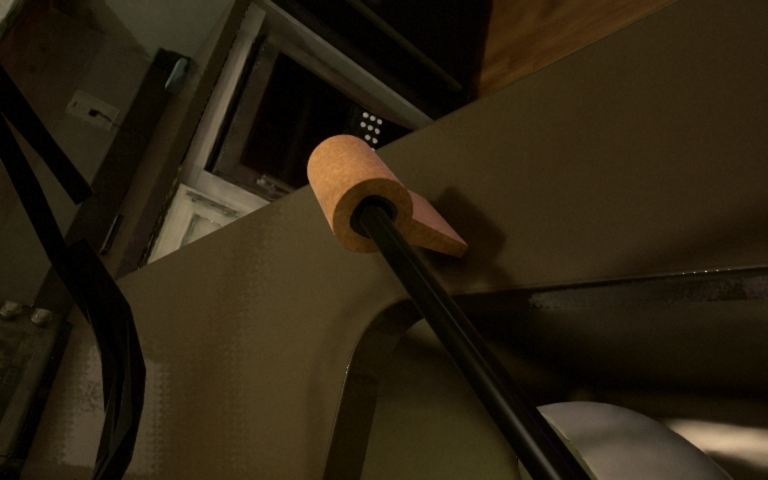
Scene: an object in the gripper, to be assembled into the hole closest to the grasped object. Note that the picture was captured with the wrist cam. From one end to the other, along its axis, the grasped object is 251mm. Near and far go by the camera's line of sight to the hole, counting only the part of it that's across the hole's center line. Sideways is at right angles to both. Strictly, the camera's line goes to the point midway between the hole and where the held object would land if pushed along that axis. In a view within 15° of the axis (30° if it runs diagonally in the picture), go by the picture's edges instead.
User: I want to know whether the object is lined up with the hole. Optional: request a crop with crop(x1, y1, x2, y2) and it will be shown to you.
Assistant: crop(290, 150, 410, 270)
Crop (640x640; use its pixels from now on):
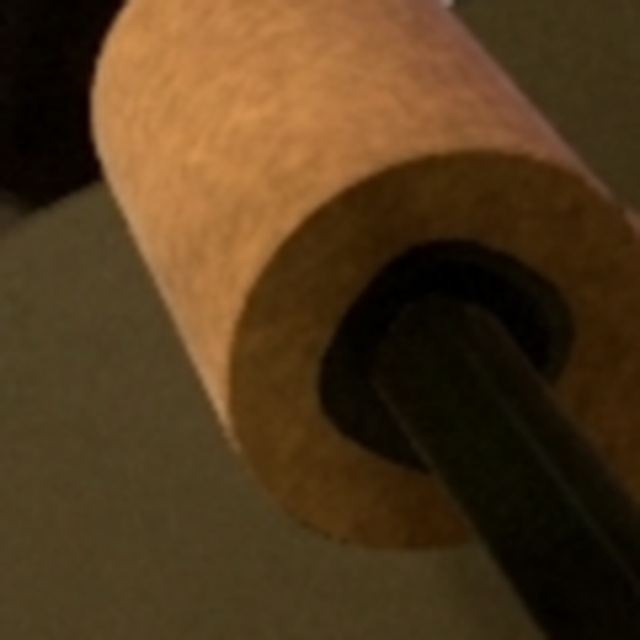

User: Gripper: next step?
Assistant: Swing the object's rear end 2 degrees nearer to the camera, pivoting on its leading end. Move the object 3.6 mm further from the camera. Then slide it straight in.

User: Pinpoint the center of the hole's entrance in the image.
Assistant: (447, 359)

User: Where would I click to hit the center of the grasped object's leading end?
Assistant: (431, 346)

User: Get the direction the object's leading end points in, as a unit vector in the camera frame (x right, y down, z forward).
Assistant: [-0.36, -0.51, 0.78]

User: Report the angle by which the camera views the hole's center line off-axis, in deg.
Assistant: 33 degrees

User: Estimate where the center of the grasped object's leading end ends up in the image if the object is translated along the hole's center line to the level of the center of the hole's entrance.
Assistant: (415, 321)

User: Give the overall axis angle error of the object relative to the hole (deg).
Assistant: 3 degrees
